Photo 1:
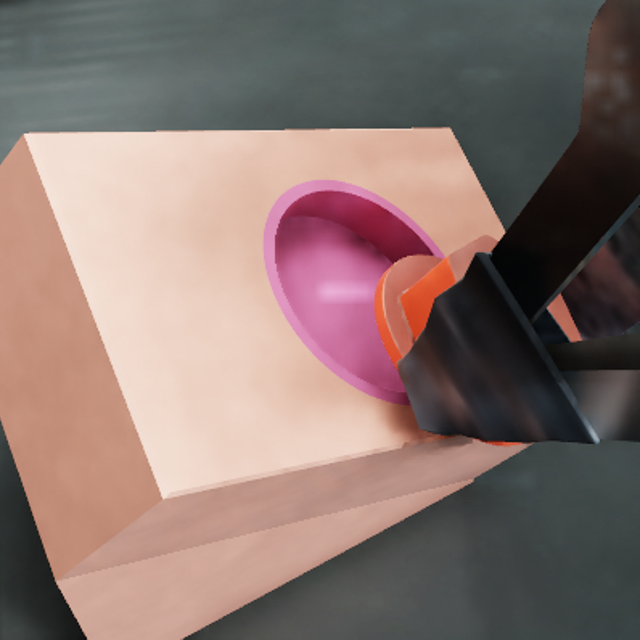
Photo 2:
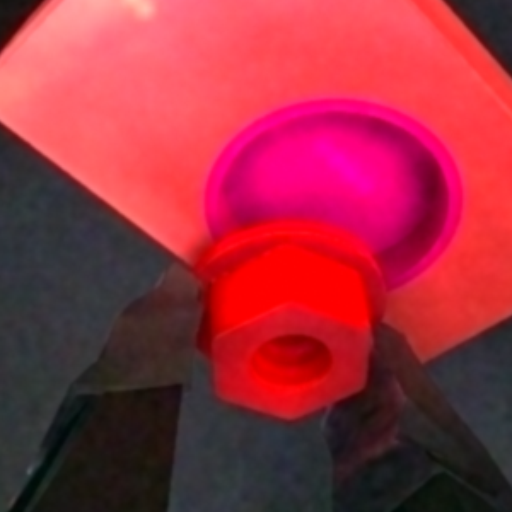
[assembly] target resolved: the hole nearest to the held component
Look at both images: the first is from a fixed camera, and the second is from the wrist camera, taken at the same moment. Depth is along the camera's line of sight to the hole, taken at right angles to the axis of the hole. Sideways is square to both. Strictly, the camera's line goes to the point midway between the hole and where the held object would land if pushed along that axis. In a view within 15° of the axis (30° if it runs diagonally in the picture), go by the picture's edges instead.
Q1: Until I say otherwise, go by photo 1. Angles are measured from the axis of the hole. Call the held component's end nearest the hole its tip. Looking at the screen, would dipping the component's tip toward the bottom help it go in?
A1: No
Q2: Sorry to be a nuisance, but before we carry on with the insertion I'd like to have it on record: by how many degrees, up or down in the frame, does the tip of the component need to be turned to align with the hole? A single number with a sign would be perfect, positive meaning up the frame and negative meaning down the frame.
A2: +3°
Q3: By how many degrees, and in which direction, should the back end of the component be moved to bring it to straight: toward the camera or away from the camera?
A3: 5°, toward the camera
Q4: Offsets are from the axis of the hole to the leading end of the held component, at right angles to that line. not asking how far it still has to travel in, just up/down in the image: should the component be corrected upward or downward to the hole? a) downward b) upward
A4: b
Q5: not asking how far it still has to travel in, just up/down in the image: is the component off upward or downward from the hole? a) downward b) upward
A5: a
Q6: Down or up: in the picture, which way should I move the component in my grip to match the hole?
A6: up
